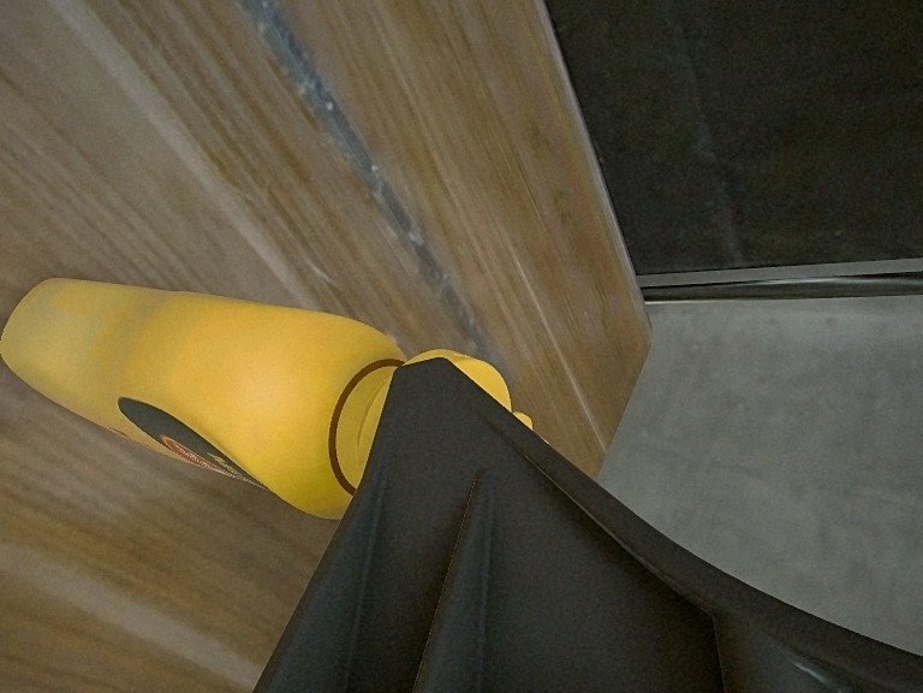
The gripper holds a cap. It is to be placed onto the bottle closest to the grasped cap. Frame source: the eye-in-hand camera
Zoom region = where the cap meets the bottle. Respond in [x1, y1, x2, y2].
[230, 270, 560, 600]
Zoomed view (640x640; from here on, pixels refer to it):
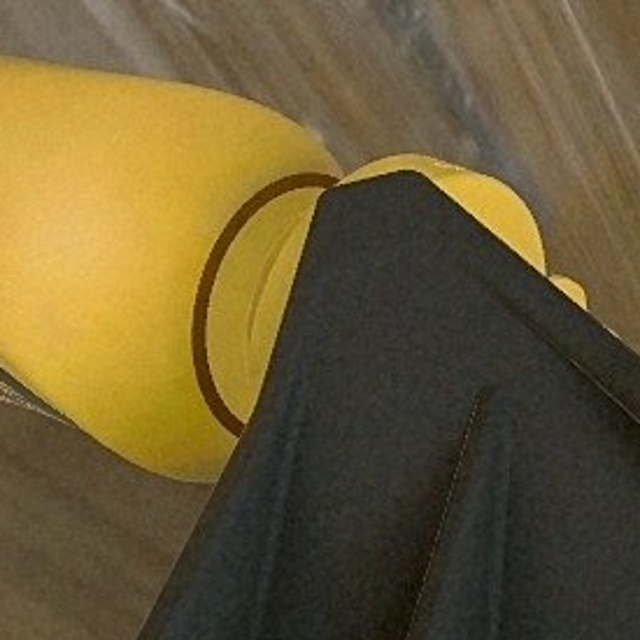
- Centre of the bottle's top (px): (339, 319)
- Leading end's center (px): (379, 315)
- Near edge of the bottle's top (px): (250, 298)
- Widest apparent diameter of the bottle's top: 258 px
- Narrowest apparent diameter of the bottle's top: 169 px
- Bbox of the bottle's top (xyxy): [245, 193, 419, 445]
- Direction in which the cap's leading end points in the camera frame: [-0.73, -0.24, 0.64]
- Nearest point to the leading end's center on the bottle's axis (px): (452, 347)
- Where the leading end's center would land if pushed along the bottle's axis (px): (264, 287)
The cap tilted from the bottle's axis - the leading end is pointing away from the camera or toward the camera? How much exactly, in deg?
1° away
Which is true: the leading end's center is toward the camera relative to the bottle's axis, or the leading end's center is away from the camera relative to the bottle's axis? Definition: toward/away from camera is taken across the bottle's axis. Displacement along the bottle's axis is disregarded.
Toward
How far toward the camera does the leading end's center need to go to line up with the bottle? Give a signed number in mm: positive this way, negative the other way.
-16.2
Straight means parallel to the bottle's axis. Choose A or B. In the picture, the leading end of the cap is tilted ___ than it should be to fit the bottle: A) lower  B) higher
B
